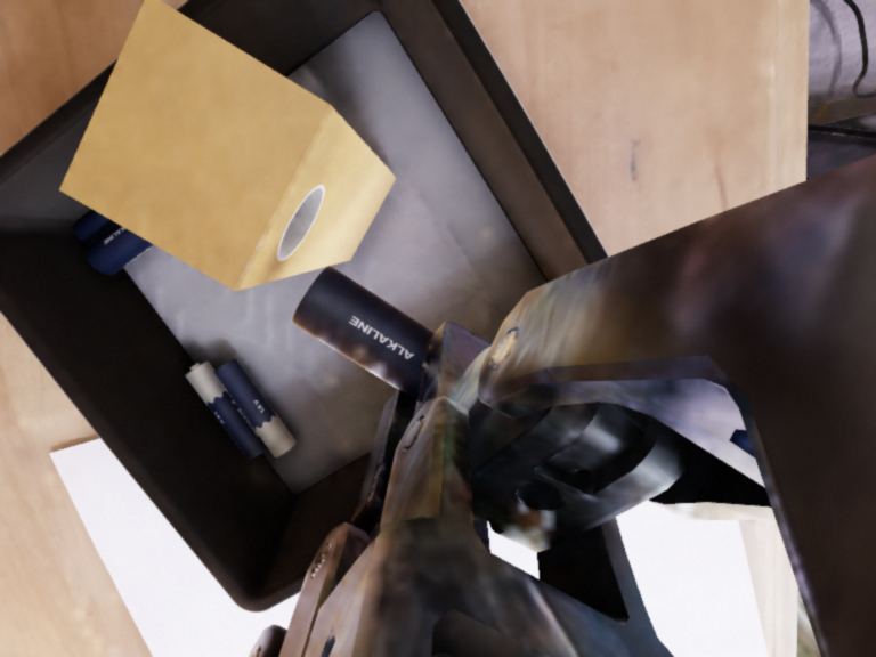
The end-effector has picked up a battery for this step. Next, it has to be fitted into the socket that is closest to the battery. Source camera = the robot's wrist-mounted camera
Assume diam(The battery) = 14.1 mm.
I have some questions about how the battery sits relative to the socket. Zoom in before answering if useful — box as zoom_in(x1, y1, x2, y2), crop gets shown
zoom_in(160, 90, 460, 390)
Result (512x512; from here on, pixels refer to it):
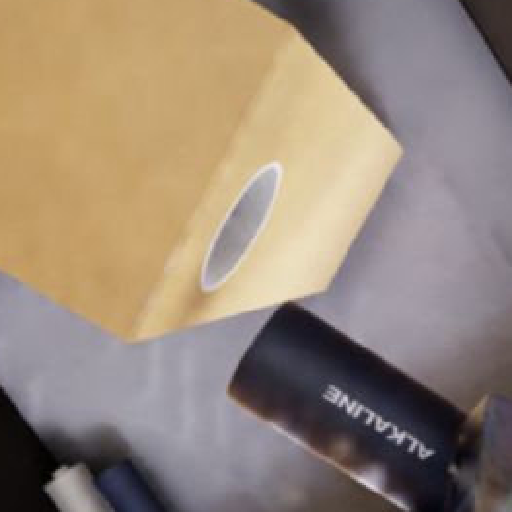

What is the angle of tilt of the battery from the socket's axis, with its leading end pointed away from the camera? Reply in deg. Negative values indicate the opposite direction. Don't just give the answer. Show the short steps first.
If it were straight, the battery would be seen about 81° from end-on
It's seen about 83° from end-on
Its back end leans 83 - 81 = 2° further from the camera, so its leading end points nearer to the camera
=> -2

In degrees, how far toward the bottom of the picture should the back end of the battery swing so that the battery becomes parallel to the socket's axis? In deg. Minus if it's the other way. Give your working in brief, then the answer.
Leading end at [256, 347]
20 mm back along its center line: [397, 436]
If it were straight, that would be at [401, 431]
The difference has a component of 6.7 px toward the bottom of the picture
At about 8.21 px/mm, that's 6.7 / 8.21 = 0.8 mm
Its back end leans asin(0.8 / 20) = 2° that way, so its leading end points toward the top of the picture
=> -2

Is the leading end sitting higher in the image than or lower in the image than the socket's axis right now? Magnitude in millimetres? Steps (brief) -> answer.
Leading end at [256, 347], socket at [242, 227]
Gap along the axis ≈ 9.1 mm
Pushed straight in, it lands at [189, 308]
Its miss has a component of 96.1 px toward the bottom of the picture
Scale that way ≈ 8.3 px/mm
Offset = 96.1 / 8.3 = 11.6 mm
=> Lower, 11.6 mm

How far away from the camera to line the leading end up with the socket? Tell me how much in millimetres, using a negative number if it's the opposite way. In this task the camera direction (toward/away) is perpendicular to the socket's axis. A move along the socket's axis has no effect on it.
2.3
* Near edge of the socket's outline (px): [228, 215]
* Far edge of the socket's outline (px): [254, 238]
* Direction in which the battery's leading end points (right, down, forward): [-0.84, -0.54, -0.11]
